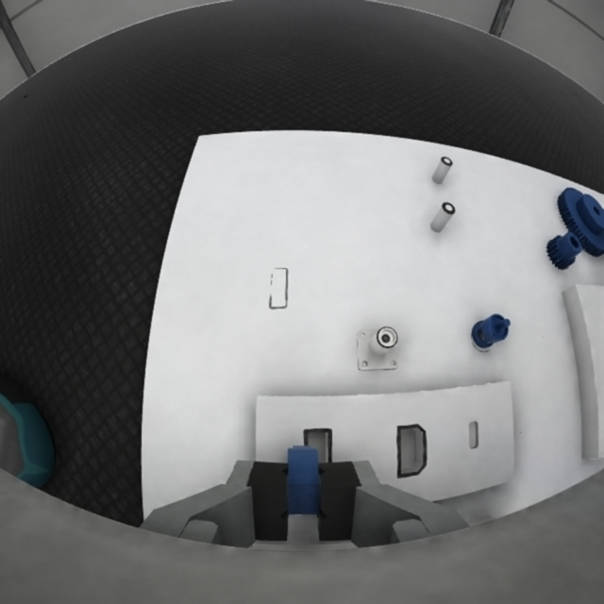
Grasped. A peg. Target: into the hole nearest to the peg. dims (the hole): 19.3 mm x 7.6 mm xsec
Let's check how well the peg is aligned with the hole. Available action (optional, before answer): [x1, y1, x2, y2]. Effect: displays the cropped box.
[230, 420, 330, 520]
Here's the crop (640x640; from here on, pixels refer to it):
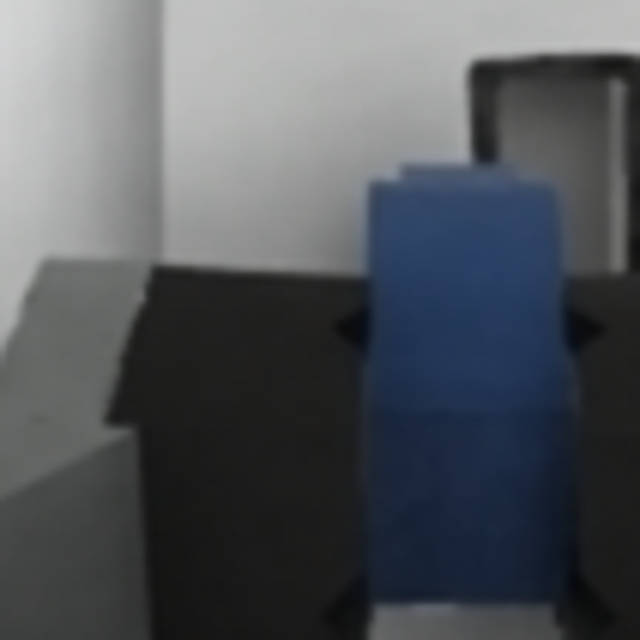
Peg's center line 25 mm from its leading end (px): x=468, y=505
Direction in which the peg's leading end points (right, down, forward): [-0.02, 0.23, 0.97]
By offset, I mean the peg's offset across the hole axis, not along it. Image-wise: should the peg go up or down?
Up
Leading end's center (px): x=457, y=320
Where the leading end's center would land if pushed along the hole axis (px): x=455, y=290
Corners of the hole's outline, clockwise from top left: x=497, y=79, x=627, y=77, x=626, y=390, x=496, y=392
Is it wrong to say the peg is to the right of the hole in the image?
Yes
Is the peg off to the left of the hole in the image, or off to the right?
It's off to the left.
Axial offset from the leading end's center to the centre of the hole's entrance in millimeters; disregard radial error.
Hard to tell when looking along the axis: probably 4 to 16 mm. A side view would help.
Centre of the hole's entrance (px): x=562, y=237
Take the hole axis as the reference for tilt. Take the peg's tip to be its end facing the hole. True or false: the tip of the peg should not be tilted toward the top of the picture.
True
